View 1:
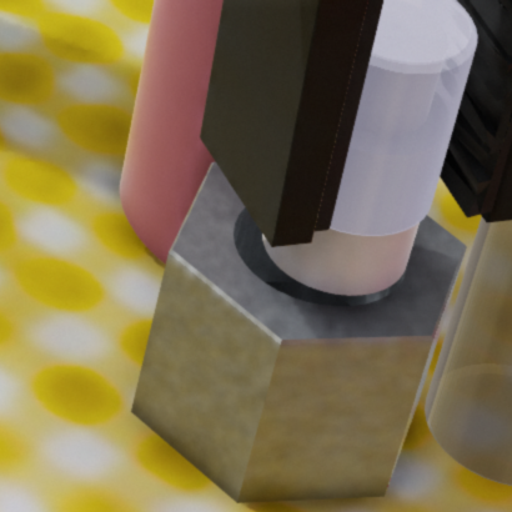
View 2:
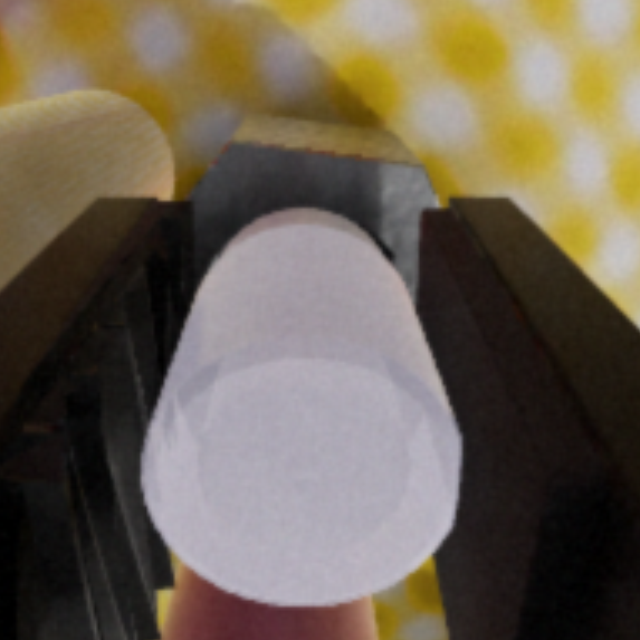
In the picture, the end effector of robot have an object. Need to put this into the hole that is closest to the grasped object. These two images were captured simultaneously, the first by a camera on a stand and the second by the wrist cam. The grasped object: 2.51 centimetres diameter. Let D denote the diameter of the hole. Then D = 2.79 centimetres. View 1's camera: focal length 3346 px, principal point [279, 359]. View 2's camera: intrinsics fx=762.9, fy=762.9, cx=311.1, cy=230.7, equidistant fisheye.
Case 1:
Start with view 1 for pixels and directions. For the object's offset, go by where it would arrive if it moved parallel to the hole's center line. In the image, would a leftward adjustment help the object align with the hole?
Yes
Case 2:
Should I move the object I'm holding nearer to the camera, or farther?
I should move it farther.
